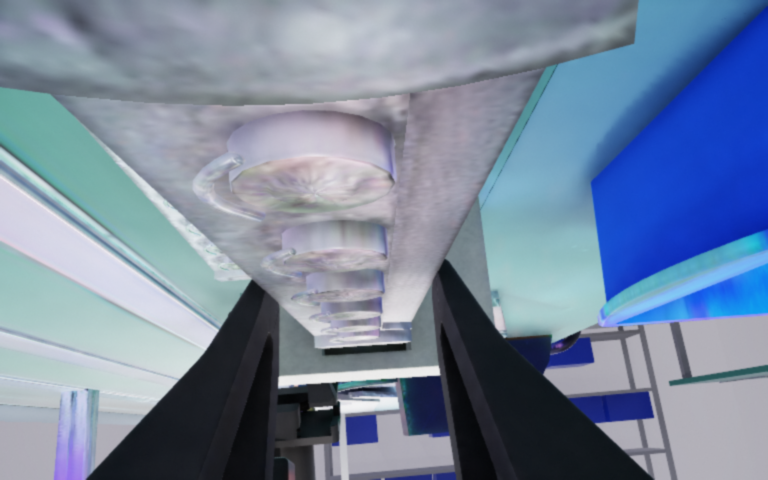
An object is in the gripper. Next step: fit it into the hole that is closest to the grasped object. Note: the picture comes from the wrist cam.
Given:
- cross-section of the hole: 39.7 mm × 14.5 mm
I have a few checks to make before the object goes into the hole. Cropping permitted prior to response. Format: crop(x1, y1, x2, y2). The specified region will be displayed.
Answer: crop(250, 180, 490, 420)
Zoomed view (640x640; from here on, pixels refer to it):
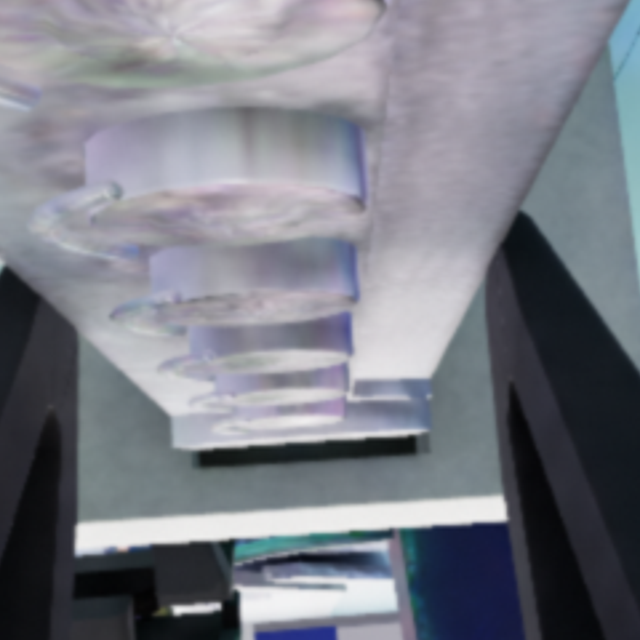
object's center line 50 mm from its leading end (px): (292, 356)
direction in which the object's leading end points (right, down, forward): [-0.01, 0.25, 0.97]
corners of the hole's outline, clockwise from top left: (189, 381), (423, 367), (430, 454), (192, 469)
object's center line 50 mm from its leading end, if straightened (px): (306, 330)
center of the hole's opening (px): (309, 417)
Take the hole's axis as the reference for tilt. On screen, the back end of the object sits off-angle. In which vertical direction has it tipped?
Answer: Down
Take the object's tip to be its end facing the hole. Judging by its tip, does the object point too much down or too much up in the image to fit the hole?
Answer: up
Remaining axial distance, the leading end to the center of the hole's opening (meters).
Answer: Hard to tell from nearly end-on: roughly 0.000 to 0.024 m. A look from the side would settle it.
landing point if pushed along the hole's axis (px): (299, 416)
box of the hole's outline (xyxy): [189, 367, 430, 469]
